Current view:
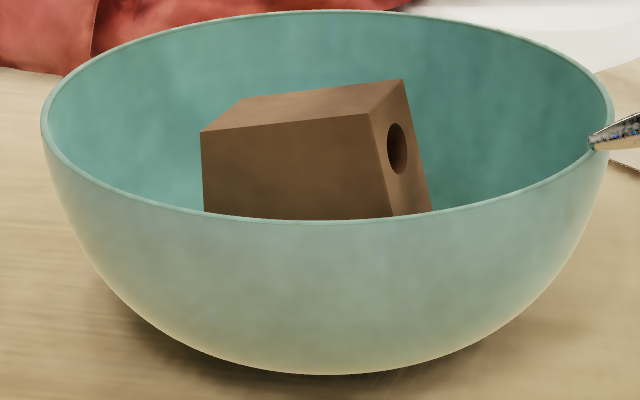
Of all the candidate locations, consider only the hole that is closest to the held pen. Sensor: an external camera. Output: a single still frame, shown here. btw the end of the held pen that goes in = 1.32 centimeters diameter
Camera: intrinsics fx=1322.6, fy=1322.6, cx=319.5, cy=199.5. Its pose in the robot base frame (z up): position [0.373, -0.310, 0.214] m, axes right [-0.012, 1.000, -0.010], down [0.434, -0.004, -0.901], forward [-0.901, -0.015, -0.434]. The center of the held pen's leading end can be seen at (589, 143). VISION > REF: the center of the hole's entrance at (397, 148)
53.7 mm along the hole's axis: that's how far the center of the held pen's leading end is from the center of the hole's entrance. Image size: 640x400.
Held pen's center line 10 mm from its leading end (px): (626, 133)
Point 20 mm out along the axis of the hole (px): (464, 142)
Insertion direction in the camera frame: [-0.90, 0.07, 0.44]
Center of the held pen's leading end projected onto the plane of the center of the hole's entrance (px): (403, 160)
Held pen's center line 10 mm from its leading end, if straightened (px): (626, 140)

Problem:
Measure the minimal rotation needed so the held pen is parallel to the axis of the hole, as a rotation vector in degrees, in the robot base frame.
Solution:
[-5, 5, -10]

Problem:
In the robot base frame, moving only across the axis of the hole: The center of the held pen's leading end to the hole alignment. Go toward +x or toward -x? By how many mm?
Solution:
2 mm +x

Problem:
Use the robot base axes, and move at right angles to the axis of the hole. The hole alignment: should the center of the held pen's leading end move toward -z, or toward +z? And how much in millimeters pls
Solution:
5 mm +z

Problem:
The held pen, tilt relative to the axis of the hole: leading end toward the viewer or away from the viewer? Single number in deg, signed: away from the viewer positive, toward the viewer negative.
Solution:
-7

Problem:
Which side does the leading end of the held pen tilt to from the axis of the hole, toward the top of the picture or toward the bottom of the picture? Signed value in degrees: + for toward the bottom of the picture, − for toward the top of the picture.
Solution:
+10

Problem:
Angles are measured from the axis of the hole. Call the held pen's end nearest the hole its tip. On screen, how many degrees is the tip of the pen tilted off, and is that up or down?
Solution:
10°, down

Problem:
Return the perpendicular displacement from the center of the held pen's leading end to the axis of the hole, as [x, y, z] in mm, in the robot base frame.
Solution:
[2.1, -2.1, 4.6]

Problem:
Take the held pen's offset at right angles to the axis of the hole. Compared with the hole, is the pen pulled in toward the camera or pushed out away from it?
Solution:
Pushed out
